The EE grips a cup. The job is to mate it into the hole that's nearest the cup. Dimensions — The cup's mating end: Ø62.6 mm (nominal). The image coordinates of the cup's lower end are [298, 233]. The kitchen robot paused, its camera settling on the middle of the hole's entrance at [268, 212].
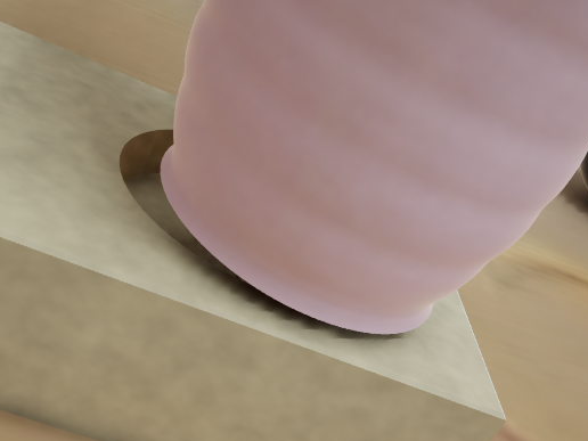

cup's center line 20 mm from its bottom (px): [350, 149]
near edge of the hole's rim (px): [232, 275]
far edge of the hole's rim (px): [295, 165]
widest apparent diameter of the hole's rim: 314 px
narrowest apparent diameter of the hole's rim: 126 px
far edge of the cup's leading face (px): [322, 182]
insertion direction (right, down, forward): [-0.41, 0.76, 0.50]
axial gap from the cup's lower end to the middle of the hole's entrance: 3 mm
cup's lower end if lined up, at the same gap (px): [274, 201]
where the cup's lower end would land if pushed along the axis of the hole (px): [292, 245]
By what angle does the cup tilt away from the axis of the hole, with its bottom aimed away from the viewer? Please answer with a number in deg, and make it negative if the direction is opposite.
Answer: +2
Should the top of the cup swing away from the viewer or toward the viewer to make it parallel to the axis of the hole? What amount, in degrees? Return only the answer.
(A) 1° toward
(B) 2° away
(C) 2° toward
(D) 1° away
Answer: B
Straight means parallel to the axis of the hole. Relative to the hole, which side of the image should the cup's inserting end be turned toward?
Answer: Right
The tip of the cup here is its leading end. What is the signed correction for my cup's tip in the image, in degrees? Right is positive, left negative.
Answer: 3°
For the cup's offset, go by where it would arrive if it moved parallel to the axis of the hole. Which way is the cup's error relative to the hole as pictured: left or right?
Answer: Right
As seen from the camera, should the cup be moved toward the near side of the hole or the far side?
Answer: far
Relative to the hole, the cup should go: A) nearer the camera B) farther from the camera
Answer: B
